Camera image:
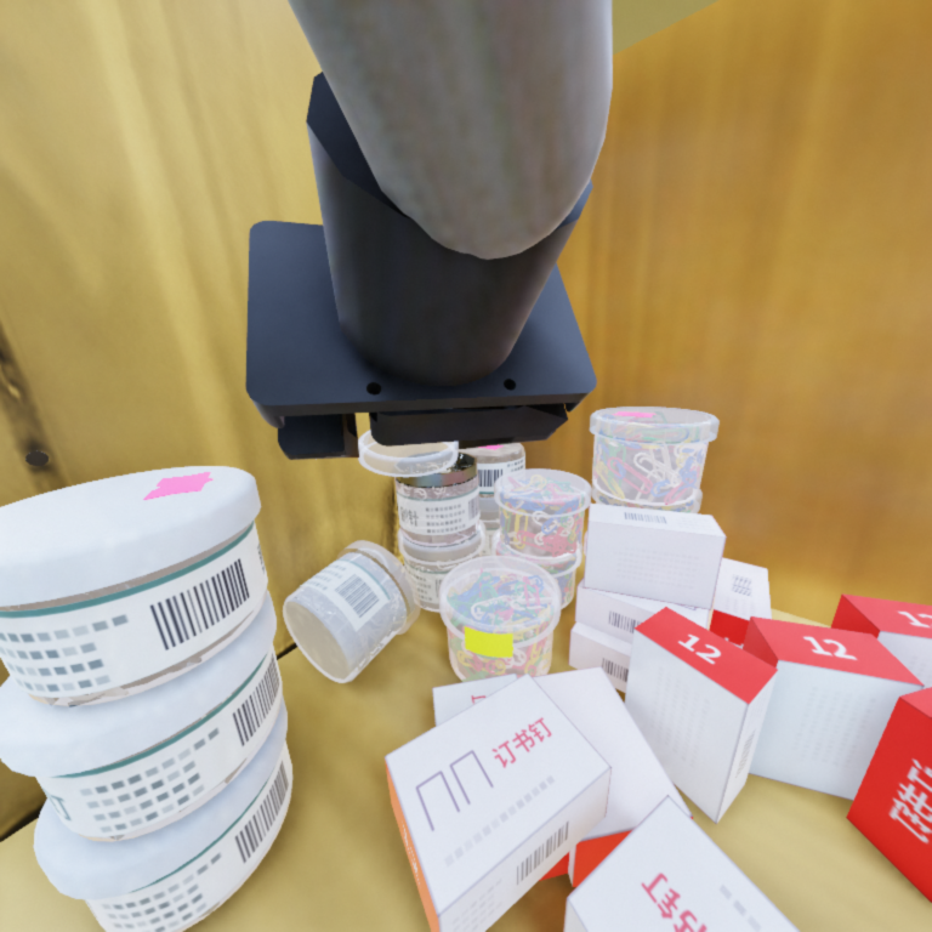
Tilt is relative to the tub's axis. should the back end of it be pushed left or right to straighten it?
left
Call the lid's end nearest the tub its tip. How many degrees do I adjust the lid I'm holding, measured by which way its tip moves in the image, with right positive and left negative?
3°
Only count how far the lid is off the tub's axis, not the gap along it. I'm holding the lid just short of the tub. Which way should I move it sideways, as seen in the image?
Right.
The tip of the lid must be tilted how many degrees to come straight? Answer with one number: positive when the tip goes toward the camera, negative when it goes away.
+10°
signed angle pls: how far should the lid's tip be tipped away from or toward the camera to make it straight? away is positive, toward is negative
-10°
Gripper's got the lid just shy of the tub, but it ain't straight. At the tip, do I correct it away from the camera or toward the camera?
Toward
